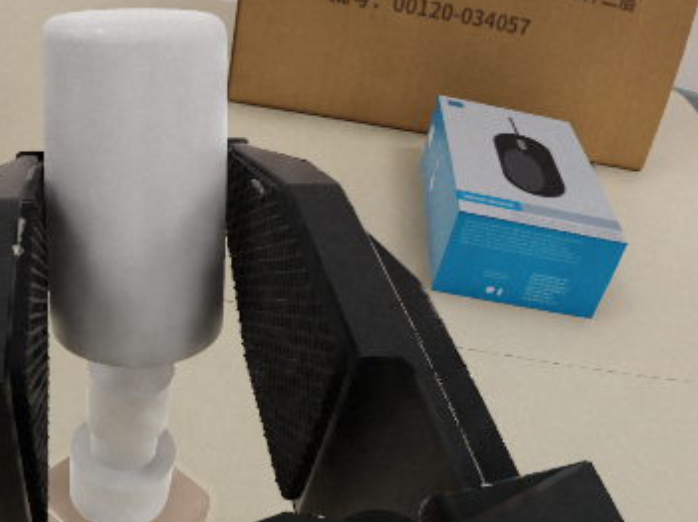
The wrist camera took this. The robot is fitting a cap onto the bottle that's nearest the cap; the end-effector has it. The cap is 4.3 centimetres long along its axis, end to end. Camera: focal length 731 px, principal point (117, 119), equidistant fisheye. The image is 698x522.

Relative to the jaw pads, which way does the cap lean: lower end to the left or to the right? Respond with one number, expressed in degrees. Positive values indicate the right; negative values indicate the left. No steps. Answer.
1
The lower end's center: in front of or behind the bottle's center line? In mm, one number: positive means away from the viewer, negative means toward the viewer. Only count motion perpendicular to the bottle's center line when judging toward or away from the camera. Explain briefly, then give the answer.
Lower end at (136, 323), bottle at (131, 363)
Gap along the axis ≈ 17.6 mm
Pushed straight on, it lands at (128, 404)
Its miss has a component of 41.1 px toward the viewer
Scale that way ≈ 4.55 px/mm
Offset = 41.1 / 4.55 = 9.0 mm
=> -9.0
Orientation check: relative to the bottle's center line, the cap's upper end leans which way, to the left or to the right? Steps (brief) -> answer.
Lower end at (136, 323)
30 mm back along its center line: (134, 113)
If it were straight, that would be at (154, 135)
The difference has a component of 22.7 px to the left
At about 8.2 px/mm, that's 22.7 / 8.2 = 2.8 mm
Its upper end leans asin(2.8 / 30) = 5° that way, so its lower end points to the right
=> left
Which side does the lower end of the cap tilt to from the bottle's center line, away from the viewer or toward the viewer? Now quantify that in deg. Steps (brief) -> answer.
If it were straight, the cap would be seen about 47° from end-on
It's seen about 61° from end-on
Its upper end leans 61 - 47 = 14° away from the viewer, so its lower end points toward the viewer
=> toward, 14°
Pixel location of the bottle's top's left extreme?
(87, 358)
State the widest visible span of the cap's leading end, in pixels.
172 px
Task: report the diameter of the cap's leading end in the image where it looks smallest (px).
82 px
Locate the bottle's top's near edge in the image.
(128, 395)
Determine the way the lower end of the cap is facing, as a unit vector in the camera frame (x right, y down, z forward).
[0.02, 0.98, 0.22]
